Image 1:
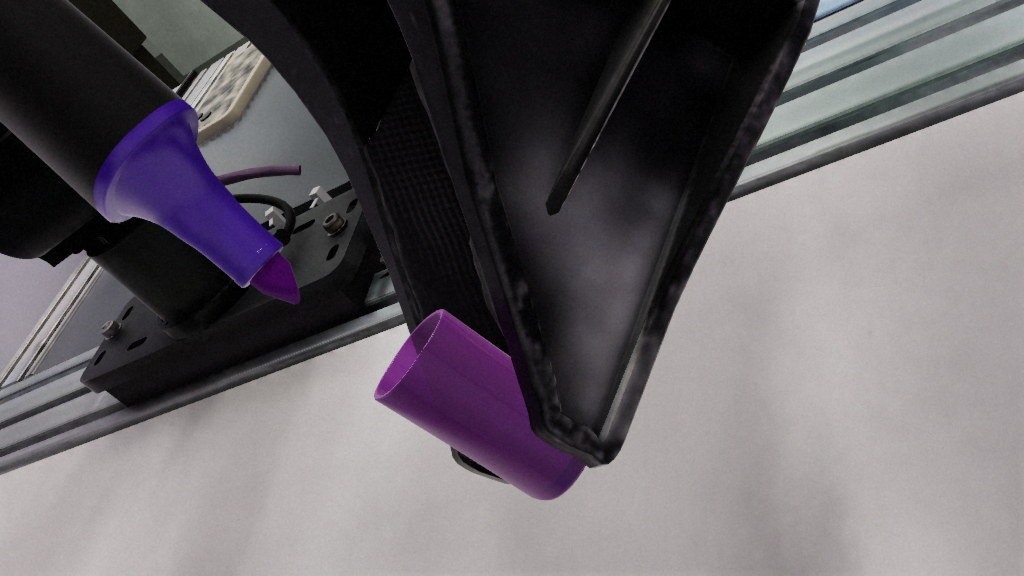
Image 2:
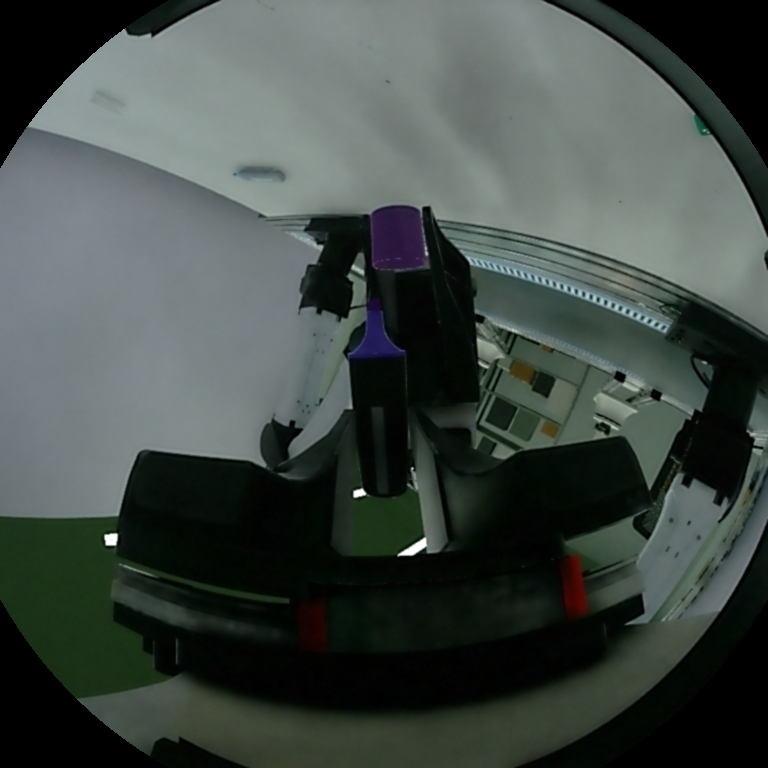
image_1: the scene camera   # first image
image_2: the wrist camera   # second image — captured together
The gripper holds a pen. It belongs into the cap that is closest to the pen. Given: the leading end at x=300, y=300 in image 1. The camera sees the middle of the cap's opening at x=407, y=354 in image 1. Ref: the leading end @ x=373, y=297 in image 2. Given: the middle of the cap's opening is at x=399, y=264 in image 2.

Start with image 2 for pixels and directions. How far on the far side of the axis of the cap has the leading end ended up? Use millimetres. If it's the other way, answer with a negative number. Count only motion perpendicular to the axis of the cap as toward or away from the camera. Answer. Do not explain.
-3.7
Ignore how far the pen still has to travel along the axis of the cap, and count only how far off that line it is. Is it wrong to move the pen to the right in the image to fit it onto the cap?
No
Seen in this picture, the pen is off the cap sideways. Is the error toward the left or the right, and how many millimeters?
Toward the left, 13.4 mm
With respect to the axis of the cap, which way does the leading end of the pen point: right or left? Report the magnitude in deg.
0 degrees
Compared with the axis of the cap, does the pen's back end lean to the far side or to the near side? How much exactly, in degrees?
8 degrees to the far side
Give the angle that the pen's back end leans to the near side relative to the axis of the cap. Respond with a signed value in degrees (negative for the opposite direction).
-8
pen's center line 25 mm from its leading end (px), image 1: x=158, y=174
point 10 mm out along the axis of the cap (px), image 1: x=353, y=318
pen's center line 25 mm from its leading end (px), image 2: x=376, y=350
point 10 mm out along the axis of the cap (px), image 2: x=400, y=282
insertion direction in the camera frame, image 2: [-0.05, -1.00, -0.03]
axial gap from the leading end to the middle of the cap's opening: 17.9 mm
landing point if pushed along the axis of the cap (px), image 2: x=372, y=262
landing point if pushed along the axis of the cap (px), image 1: x=408, y=371
